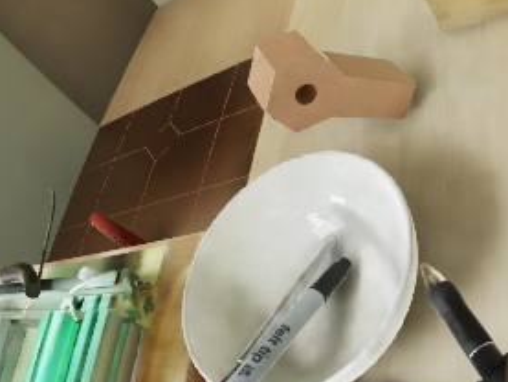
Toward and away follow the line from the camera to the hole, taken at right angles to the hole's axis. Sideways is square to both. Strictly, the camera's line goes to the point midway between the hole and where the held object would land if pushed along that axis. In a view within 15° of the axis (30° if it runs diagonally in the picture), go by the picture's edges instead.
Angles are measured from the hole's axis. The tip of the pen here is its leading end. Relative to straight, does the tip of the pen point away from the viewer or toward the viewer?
toward
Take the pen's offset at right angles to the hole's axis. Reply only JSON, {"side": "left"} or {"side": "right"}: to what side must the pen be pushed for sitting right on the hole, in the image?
{"side": "right"}
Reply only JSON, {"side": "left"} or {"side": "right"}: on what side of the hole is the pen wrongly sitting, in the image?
{"side": "left"}
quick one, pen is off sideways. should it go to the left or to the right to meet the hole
to the right
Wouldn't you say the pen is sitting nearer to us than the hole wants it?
No
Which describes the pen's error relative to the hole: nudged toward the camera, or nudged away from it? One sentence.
It's nudged away from the camera.
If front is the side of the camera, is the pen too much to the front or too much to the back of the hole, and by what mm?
Too much to the back, 2.1 mm.
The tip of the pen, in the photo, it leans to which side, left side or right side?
right
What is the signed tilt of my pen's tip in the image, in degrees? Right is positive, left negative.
4°
